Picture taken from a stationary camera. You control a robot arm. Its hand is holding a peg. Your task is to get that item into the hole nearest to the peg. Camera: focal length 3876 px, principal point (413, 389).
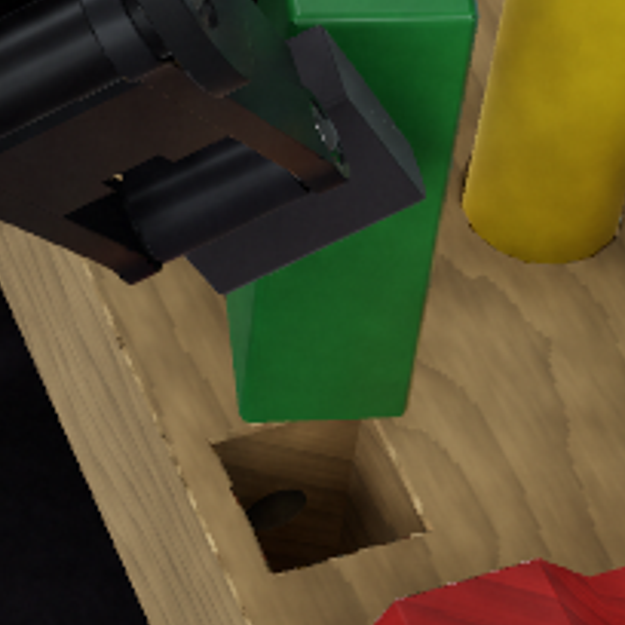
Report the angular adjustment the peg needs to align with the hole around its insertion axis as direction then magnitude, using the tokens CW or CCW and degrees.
CCW 16
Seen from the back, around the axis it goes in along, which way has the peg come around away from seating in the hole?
Clockwise
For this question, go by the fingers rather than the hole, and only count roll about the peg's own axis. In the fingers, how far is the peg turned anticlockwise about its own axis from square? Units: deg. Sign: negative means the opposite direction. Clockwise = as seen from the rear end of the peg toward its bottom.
-9
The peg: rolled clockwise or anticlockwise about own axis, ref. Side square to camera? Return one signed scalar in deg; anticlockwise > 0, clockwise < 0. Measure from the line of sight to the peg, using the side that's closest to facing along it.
+13
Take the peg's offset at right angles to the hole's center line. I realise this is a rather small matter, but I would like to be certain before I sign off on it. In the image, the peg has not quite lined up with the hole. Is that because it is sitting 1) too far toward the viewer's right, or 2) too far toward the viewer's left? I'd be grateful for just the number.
2
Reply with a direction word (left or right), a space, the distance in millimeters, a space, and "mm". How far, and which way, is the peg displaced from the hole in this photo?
left 2 mm
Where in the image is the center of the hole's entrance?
(320, 484)
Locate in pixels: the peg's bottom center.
(315, 357)
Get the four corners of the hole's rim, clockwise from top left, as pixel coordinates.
(212, 441), (365, 399), (429, 529), (273, 573)
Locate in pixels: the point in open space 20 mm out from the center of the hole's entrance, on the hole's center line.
(342, 357)
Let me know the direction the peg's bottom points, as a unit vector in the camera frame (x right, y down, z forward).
[-0.11, 0.58, 0.81]
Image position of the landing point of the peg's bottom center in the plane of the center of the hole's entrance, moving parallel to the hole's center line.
(294, 484)
